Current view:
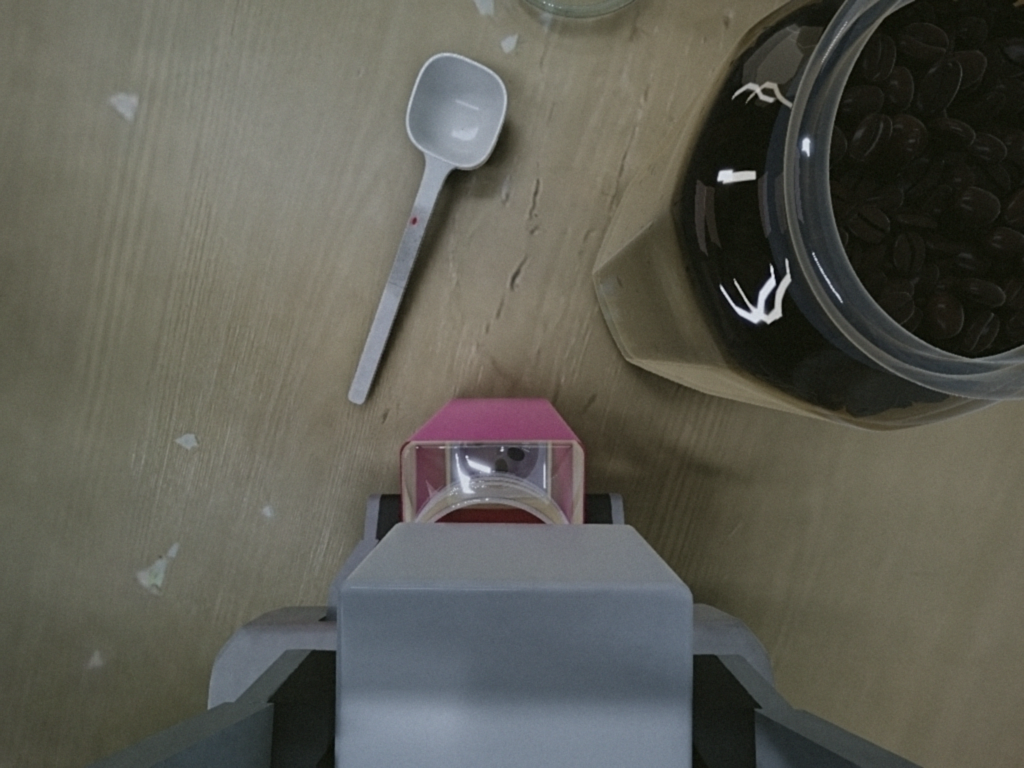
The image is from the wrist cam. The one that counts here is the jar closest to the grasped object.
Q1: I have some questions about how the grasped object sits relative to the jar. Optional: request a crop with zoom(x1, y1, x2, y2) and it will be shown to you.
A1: zoom(240, 268, 740, 768)
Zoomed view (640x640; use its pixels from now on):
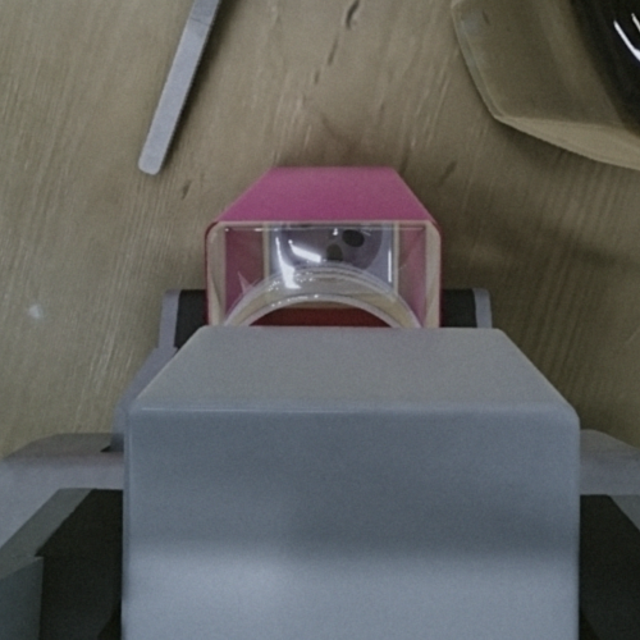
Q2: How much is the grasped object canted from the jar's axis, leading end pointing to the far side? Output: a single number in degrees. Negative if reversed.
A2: 6
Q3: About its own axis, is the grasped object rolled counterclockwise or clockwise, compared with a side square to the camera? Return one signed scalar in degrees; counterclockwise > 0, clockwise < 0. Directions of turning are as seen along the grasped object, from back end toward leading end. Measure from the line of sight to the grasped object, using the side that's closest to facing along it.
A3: -1
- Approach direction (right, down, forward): [-0.01, -0.09, 1.00]
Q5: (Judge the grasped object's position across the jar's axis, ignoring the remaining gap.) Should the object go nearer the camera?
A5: Yes
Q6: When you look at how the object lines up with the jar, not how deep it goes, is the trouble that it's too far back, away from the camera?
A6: Yes
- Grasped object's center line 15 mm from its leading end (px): (349, 547)
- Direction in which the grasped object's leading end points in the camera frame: [0.00, 0.01, 1.00]
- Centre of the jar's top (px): (319, 410)
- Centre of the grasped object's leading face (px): (349, 484)
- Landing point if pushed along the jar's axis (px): (349, 470)
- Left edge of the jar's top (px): (197, 409)
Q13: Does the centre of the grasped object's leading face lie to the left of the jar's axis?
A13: No
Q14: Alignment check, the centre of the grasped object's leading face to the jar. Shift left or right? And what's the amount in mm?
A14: Left, 5.6 mm
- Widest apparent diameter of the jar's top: 239 px
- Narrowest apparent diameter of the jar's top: 228 px
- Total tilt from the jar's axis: 6 degrees
